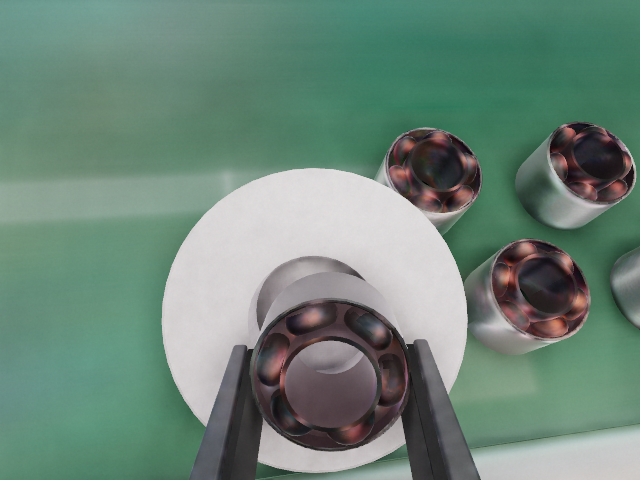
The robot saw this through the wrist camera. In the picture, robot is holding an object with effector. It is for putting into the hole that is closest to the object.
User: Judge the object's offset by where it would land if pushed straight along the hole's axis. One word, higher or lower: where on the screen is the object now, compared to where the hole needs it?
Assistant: lower
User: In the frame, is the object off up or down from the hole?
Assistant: down
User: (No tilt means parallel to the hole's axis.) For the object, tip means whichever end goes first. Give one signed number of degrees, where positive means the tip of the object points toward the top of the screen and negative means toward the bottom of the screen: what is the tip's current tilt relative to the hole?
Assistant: 8
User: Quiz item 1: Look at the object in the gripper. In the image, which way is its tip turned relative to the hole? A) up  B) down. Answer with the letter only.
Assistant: A
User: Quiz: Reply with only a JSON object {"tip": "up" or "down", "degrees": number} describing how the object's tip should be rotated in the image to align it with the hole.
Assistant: {"tip": "down", "degrees": 8}
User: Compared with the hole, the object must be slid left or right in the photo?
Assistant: Left
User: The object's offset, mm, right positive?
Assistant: 6 mm
